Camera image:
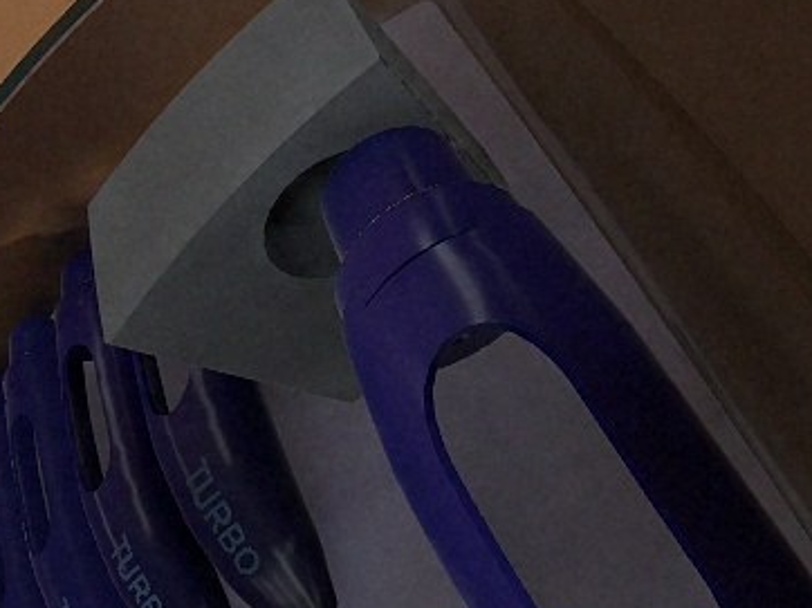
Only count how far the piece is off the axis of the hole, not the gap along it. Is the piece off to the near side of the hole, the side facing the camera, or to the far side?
near
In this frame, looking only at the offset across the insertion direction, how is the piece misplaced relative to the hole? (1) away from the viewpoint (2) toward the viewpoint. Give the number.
2
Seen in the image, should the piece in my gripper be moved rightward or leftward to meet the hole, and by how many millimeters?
Leftward, 9.0 mm
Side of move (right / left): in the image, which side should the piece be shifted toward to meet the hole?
Left
